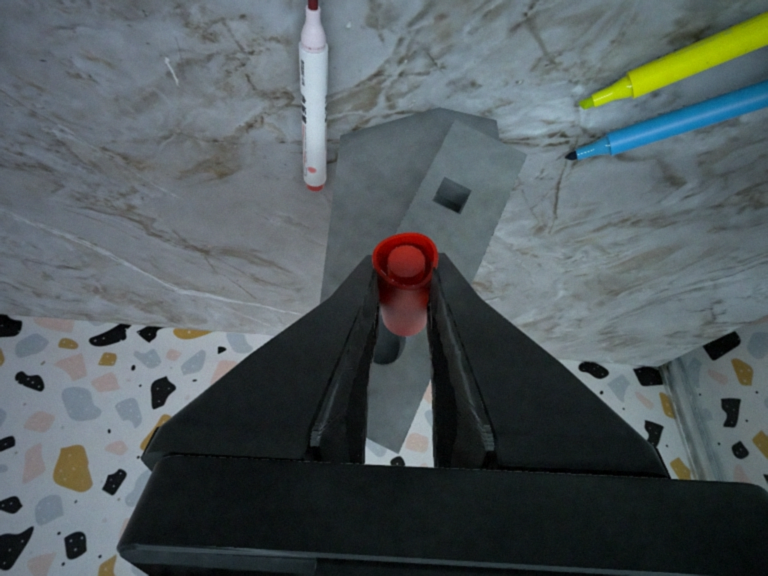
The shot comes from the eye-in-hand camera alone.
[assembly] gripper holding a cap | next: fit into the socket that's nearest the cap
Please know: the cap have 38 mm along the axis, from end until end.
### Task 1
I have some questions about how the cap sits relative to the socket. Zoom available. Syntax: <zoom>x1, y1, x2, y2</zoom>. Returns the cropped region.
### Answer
<zoom>330, 260, 510, 440</zoom>
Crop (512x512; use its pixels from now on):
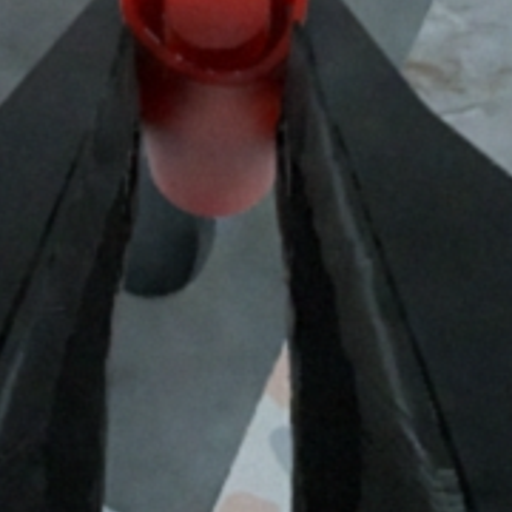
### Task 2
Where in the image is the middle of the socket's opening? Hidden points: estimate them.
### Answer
[147, 225]
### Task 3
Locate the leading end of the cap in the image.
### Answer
[214, 155]
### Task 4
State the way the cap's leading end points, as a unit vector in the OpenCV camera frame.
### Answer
[0.04, 0.44, 0.90]
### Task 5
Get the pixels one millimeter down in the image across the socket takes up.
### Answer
6.7
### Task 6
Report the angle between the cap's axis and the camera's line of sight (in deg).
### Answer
22°
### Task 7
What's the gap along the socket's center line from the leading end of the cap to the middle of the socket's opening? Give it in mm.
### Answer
Unclear when looking along the axis: probably 31 to 49 mm. A side view would settle it.
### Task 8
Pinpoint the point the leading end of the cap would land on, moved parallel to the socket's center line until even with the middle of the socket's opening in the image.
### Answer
[168, 215]
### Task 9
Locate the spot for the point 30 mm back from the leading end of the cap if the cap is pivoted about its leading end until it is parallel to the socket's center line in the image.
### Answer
[270, 81]
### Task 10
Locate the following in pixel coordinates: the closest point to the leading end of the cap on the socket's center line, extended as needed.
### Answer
[187, 167]
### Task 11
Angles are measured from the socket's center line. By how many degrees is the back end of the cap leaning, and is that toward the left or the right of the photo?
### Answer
10°, toward the left.
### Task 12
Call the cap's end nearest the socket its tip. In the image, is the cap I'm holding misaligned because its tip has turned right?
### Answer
Yes
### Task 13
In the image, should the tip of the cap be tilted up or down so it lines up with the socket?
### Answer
up
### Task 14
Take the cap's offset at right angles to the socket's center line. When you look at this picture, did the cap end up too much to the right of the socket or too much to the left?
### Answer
right
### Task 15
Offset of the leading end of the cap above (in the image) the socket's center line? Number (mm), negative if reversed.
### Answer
2
